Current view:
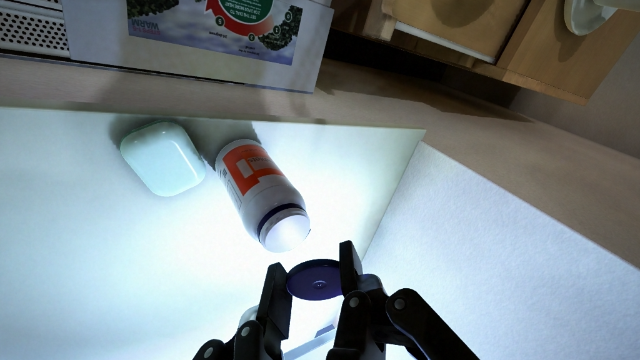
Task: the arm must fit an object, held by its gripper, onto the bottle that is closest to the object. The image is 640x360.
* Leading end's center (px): (319, 277)
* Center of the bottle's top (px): (288, 235)
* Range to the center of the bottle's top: 19.7 cm
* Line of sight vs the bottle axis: 52.5 degrees
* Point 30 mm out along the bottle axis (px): (309, 267)
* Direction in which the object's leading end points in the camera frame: [-0.07, -0.64, 0.76]
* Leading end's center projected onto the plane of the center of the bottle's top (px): (288, 230)
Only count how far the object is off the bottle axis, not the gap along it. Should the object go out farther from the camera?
Yes
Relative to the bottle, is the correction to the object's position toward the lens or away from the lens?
Away from the lens
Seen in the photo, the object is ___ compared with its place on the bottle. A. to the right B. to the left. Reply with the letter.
A
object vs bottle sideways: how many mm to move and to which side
2 mm, left
